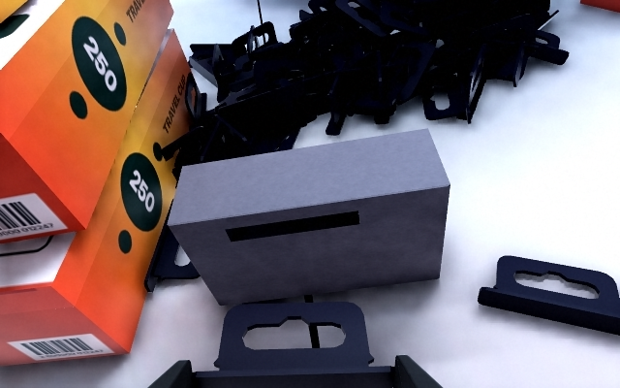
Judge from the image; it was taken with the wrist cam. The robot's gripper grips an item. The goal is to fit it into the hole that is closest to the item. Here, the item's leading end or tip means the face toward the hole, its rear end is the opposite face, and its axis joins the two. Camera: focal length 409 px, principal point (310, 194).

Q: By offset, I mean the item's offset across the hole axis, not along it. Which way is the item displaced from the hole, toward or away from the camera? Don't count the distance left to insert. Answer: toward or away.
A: away

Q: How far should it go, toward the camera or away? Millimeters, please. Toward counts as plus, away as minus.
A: +3.1 mm

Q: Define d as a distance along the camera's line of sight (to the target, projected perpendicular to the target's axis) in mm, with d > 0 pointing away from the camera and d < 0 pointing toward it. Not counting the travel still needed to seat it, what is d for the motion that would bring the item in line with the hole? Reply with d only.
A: -3.1

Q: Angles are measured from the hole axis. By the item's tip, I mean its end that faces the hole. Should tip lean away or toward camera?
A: toward

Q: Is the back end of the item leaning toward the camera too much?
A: Yes

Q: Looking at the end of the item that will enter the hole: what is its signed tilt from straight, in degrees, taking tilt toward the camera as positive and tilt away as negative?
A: -7°

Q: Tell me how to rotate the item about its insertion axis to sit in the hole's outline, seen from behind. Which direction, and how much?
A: Counterclockwise, 10 degrees
